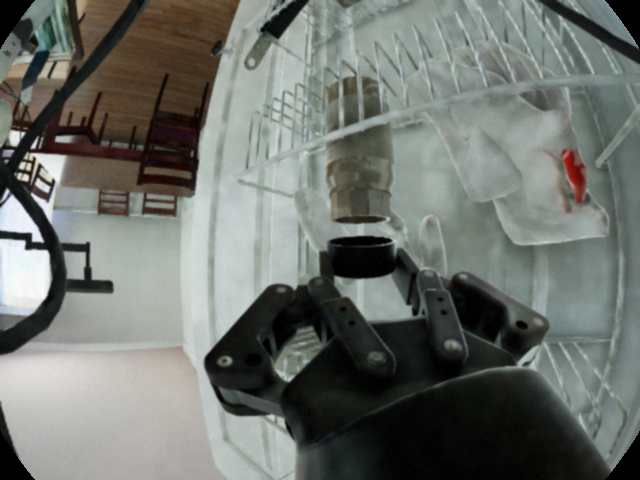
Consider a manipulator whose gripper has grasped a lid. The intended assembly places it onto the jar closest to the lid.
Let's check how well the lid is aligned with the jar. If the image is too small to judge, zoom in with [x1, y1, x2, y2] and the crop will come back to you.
[310, 180, 440, 310]
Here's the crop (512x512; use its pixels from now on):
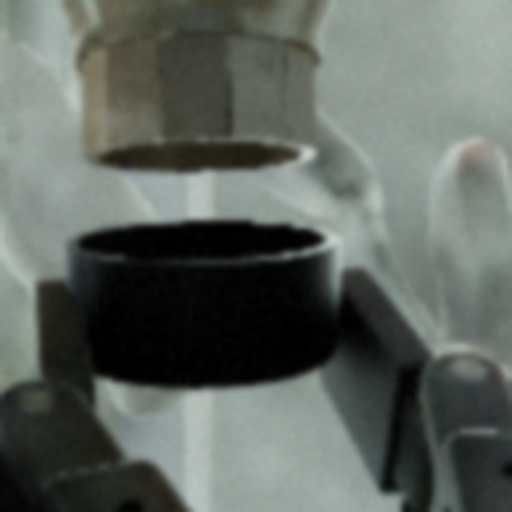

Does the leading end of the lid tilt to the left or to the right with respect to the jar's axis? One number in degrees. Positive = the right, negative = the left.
0

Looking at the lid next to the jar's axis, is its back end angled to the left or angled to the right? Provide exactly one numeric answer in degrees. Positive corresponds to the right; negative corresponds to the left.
0

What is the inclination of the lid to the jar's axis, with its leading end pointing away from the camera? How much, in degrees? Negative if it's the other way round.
-12

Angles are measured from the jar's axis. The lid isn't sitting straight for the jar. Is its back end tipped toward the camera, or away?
Away

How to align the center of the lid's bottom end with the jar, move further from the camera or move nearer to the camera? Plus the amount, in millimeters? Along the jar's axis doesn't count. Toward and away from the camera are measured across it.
Unclear from this view: somewhere between 0 mm and 19 mm further. I'd look again from closer, or from another side.
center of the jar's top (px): (200, 158)
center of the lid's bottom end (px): (202, 238)
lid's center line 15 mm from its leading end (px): (203, 329)
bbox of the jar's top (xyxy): [84, 140, 316, 173]
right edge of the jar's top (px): (318, 157)
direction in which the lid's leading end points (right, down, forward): [-0.04, -0.99, -0.15]
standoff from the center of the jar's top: 13 mm
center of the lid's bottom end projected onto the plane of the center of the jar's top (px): (200, 156)
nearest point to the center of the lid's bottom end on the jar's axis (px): (201, 239)
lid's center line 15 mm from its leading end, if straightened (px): (202, 332)
